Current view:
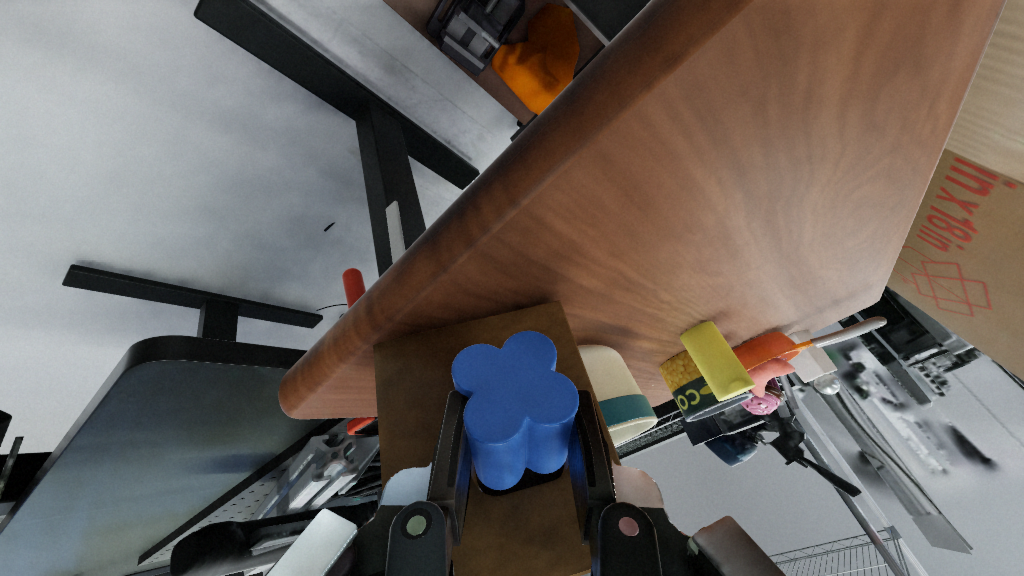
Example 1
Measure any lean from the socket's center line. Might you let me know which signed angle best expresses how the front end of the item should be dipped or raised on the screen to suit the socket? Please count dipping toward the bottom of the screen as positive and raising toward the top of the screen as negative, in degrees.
-13°
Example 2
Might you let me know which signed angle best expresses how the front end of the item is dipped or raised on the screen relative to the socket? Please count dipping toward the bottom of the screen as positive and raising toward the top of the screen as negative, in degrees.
+13°
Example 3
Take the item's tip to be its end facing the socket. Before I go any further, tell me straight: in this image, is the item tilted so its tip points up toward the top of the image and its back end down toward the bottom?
No
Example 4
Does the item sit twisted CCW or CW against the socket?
It sits twisted 4° CCW.
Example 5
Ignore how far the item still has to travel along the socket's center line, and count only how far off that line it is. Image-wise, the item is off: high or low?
Low
